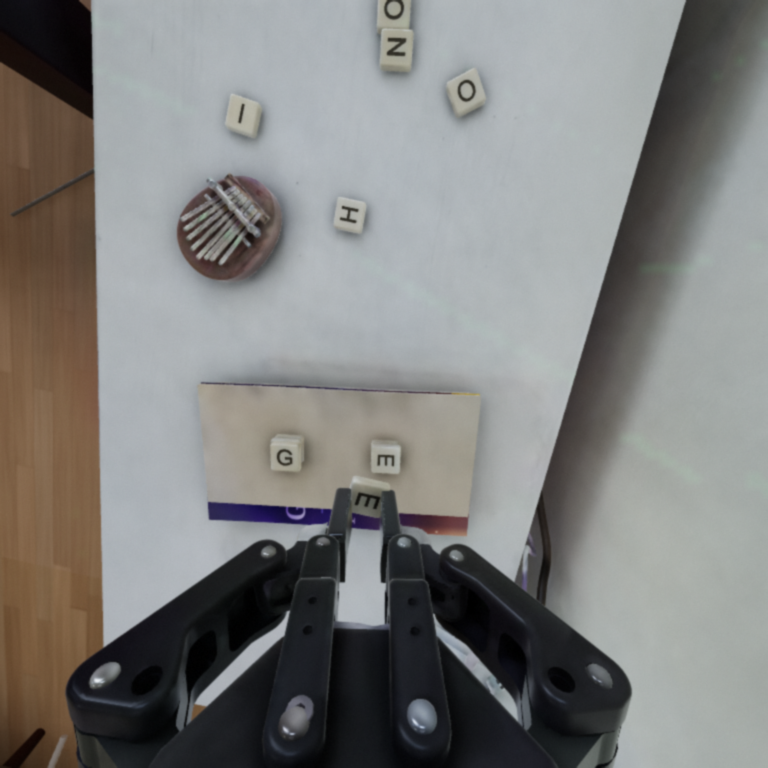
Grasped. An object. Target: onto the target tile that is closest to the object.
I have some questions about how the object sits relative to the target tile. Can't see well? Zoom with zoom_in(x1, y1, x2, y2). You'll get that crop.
zoom_in(300, 390, 440, 530)
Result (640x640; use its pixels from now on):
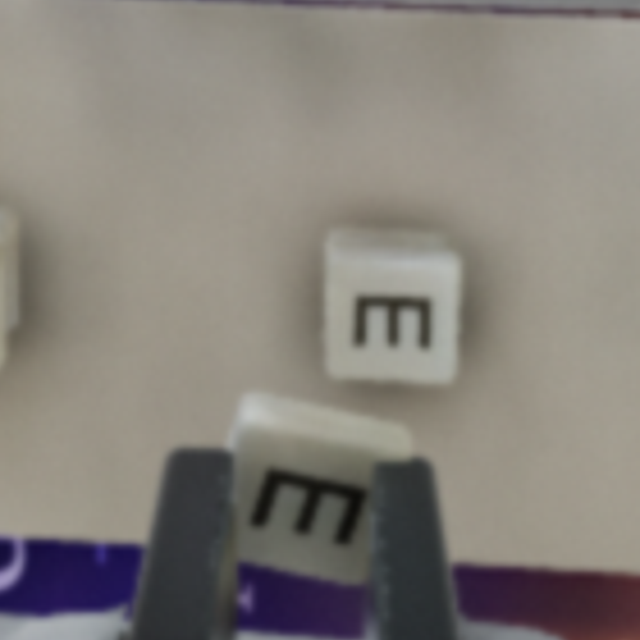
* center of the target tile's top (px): [391, 322]
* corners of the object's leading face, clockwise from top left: [243, 387], [414, 426], [365, 559], [200, 523]
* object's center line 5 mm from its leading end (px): [305, 506]
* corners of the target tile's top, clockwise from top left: [327, 256], [461, 263], [455, 387], [323, 380]
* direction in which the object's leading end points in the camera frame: [-0.02, -0.38, 0.93]
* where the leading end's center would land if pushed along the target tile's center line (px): [343, 279]
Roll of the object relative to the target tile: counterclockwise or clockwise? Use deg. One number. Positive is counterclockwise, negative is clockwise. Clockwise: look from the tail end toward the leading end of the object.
-15
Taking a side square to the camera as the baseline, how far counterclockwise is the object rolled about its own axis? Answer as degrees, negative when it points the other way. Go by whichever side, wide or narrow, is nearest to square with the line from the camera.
-14
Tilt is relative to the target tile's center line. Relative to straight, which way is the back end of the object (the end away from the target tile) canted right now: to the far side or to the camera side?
Far side
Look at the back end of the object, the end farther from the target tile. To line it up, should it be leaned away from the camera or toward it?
Toward it
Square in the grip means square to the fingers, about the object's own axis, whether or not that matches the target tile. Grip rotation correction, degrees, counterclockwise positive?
+13°
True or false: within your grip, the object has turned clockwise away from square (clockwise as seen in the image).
True
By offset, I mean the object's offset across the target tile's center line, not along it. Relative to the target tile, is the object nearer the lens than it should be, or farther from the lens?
Nearer
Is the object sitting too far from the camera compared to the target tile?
No
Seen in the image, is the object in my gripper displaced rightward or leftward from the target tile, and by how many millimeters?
Leftward, 7.9 mm
